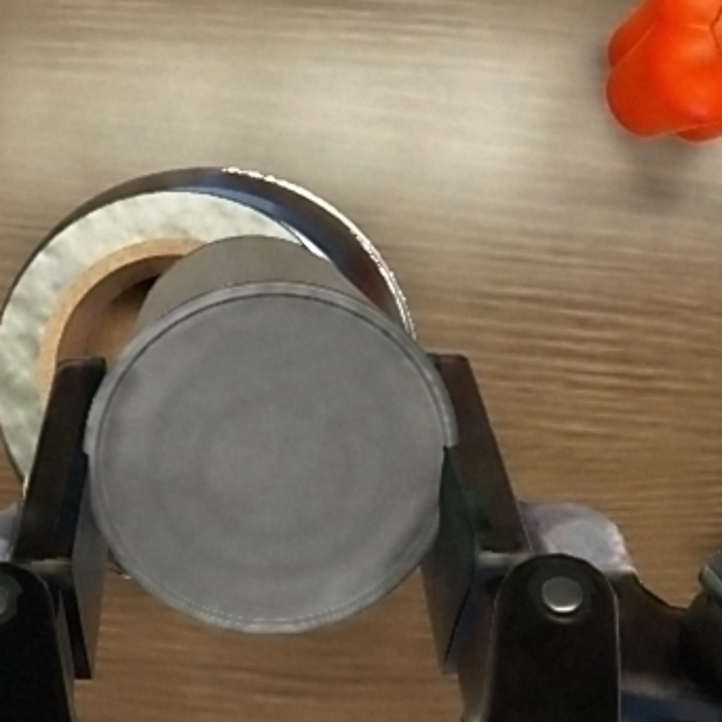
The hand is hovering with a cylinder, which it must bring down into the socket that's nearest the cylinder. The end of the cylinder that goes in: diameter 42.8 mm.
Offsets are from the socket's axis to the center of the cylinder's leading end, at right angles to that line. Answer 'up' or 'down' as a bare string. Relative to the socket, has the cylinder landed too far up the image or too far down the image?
up
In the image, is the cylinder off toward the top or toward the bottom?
Top
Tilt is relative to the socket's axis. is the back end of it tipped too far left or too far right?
right
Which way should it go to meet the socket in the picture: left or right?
Left
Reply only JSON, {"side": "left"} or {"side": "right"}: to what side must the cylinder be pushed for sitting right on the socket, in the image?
{"side": "left"}
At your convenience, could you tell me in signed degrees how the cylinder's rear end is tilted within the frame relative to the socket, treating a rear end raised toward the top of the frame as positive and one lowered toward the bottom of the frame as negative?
-14.3°
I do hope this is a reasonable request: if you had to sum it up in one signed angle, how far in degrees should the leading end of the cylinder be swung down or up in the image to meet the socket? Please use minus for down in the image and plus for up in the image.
-14.3°
